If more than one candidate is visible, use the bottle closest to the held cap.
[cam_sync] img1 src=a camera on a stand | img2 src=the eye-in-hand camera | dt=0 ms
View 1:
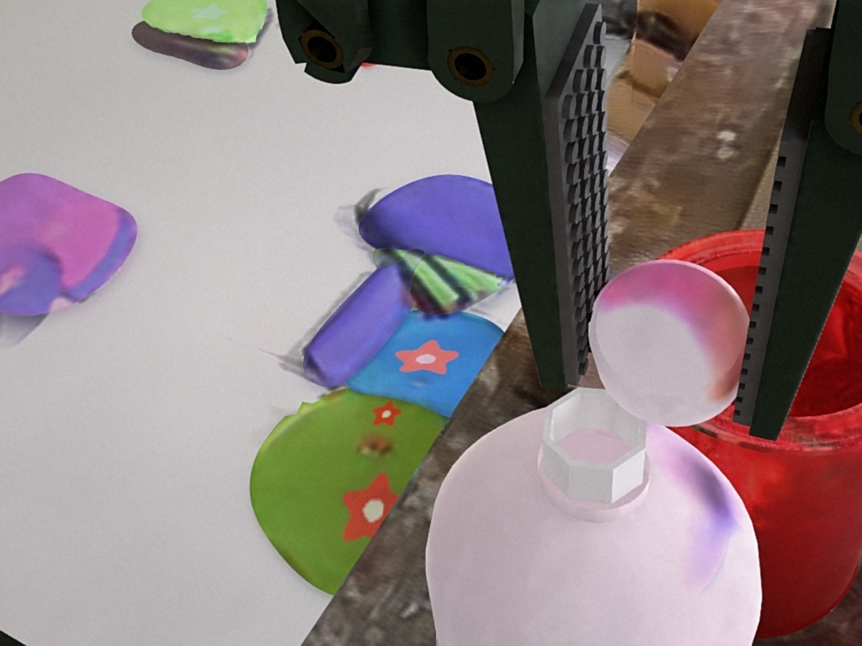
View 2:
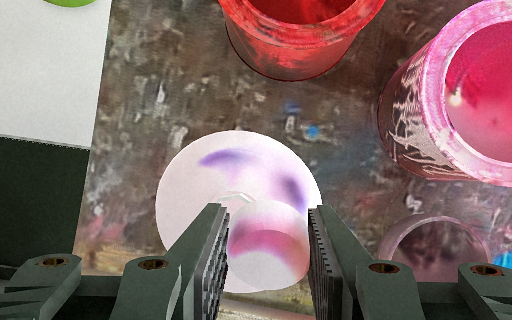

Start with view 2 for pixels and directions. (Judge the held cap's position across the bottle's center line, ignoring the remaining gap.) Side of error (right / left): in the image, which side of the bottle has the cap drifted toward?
Right
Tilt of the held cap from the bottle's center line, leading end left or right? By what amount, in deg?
0°
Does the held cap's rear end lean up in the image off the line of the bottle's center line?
No
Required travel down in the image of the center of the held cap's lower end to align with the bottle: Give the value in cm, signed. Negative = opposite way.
-0.1
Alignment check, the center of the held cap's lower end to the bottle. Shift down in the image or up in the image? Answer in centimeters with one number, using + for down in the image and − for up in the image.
-0.1
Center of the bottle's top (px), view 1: [594, 426]
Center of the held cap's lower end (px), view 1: [669, 355]
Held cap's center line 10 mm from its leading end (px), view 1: [668, 339]
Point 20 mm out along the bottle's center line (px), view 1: [596, 362]
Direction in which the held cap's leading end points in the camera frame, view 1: [0.25, 0.32, 0.91]
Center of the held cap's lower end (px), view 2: [268, 232]
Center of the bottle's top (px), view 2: [233, 222]
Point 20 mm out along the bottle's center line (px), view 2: [229, 228]
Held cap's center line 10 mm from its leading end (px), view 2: [268, 250]
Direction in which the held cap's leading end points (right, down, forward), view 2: [0.03, -0.44, 0.90]
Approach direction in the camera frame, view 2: [0.02, 0.01, 1.00]
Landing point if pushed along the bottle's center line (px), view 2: [268, 224]
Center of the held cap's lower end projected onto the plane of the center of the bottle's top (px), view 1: [660, 443]
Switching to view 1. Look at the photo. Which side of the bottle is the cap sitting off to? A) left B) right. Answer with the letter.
B
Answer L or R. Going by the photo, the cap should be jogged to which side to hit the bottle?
L
